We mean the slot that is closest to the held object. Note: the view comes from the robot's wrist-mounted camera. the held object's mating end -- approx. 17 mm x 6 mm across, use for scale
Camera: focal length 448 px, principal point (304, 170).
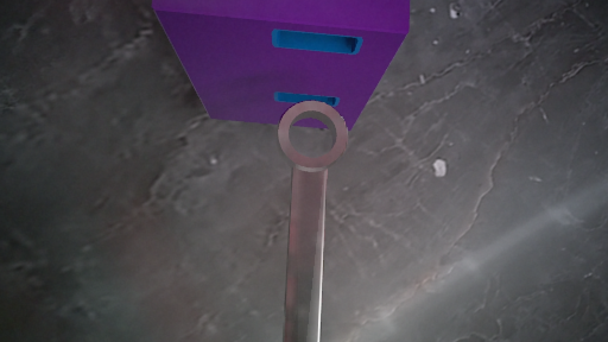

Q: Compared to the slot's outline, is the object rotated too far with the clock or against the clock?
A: with
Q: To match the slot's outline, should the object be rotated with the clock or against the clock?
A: against
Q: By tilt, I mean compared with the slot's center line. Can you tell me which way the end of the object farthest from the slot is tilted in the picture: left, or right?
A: Right
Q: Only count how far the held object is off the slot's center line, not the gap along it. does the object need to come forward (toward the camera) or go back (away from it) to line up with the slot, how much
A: forward, 1.8 mm
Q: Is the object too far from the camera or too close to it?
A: Too far from the camera, by 1.8 mm.
